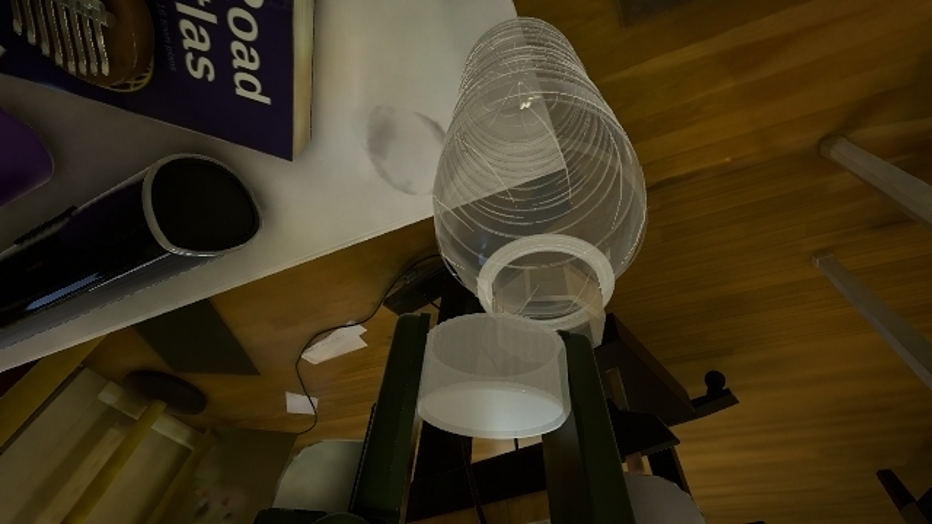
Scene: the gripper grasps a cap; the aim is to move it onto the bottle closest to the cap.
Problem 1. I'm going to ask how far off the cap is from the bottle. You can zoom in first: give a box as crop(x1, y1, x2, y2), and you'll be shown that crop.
crop(300, 144, 680, 524)
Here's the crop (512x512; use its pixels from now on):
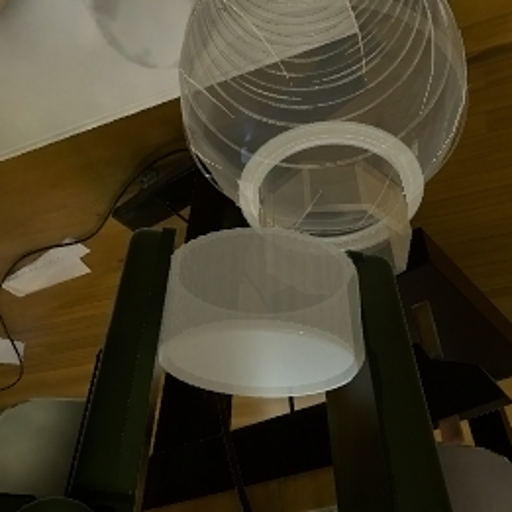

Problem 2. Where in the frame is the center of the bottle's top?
[336, 253]

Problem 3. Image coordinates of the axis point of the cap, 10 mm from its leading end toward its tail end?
[259, 342]

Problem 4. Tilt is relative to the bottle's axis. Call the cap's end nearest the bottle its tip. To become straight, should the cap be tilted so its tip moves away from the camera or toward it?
It should be tilted so its tip moves away from the camera.

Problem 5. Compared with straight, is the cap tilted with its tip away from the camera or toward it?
It's tilted with its tip toward the camera.

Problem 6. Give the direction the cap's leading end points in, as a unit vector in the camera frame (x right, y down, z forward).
[0.05, -0.76, 0.65]

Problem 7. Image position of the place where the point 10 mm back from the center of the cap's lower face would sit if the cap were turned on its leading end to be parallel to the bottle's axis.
[259, 337]

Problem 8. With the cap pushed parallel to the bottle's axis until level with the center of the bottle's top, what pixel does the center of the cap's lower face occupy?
[260, 254]

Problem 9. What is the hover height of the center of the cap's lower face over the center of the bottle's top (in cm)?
0.47 cm

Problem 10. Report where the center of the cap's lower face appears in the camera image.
[260, 278]

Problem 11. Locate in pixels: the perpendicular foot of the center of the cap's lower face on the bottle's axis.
[339, 278]

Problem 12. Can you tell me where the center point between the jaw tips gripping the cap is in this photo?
[255, 272]
